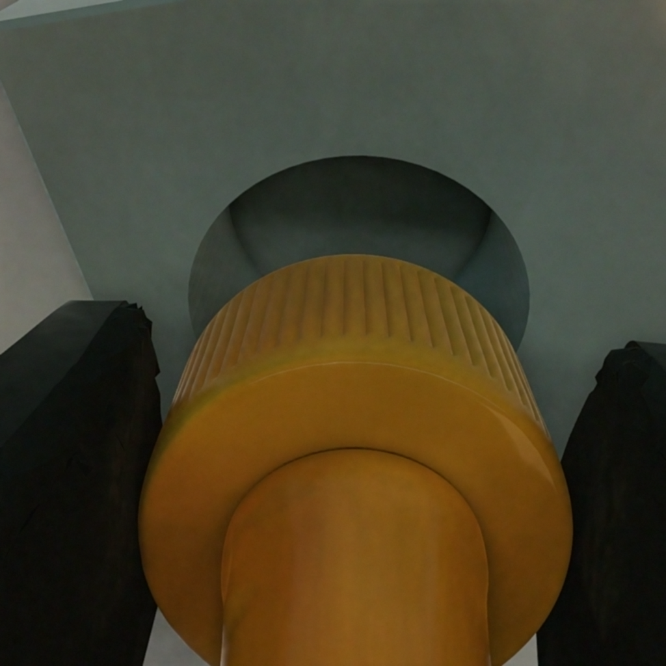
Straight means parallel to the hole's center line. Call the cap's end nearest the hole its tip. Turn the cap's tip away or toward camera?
toward
